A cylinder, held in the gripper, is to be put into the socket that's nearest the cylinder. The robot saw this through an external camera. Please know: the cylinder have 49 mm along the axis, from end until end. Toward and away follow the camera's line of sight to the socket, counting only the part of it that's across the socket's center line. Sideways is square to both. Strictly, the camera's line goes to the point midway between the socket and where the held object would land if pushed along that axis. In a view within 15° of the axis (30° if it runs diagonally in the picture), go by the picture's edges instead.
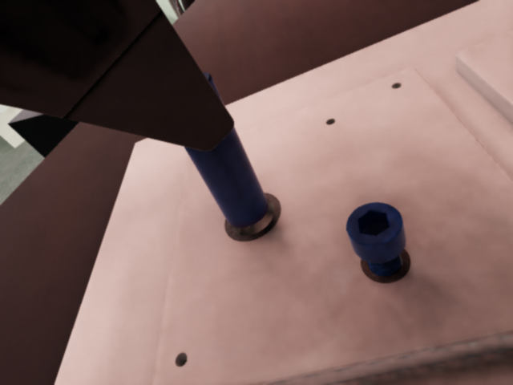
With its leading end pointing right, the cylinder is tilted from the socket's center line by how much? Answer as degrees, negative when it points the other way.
-5

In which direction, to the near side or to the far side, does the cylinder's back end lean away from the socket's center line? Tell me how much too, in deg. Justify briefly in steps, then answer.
Leading end at (247, 211)
20 mm back along its center line: (225, 168)
If it were straight, that would be at (222, 172)
The difference has a component of 1.3 px to the far side
At about 1.81 px/mm, that's 1.3 / 1.81 = 0.7 mm
Its back end leans asin(0.7 / 20) = 2° that way, so its leading end points to the near side
Answer: far side, 2°

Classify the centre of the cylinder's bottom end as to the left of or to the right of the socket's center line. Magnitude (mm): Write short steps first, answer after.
Leading end at (247, 211), socket at (252, 215)
Gap along the axis ≈ 3.0 mm
Pushed straight in, it lands at (251, 216)
Its miss has a component of 1.3 px left
Scale that way ≈ 2.78 px/mm
Offset = 1.3 / 2.78 = 0.5 mm
Answer: left, 0.5 mm

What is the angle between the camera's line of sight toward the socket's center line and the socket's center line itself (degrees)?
46°

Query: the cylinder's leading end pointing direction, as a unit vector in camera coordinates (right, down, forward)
[0.33, 0.71, 0.62]
